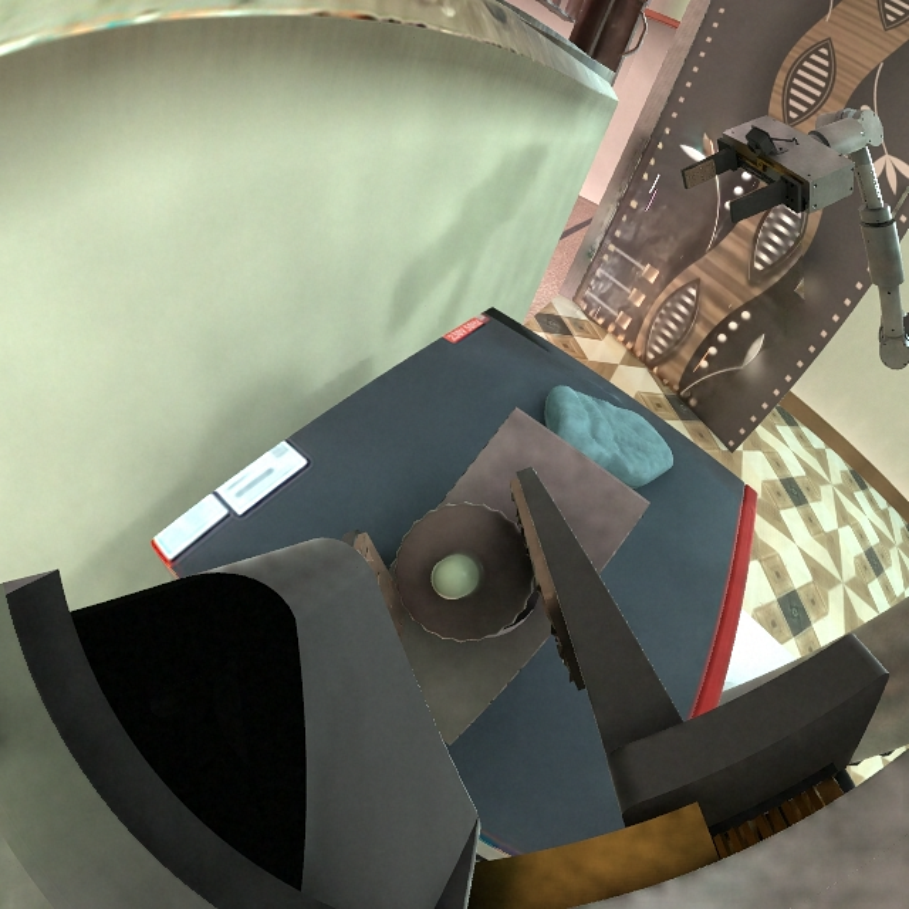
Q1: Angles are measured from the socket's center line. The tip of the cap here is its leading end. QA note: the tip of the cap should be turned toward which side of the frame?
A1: Right

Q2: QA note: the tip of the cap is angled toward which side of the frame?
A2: Left

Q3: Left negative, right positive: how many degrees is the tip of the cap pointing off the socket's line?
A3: -2°

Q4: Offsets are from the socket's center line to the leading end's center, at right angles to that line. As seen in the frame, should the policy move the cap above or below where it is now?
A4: Below

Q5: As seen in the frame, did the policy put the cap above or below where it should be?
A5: Above

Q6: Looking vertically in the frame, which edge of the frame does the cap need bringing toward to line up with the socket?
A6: The bottom edge

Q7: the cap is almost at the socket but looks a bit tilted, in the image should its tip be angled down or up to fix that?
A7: its tip should be angled down.
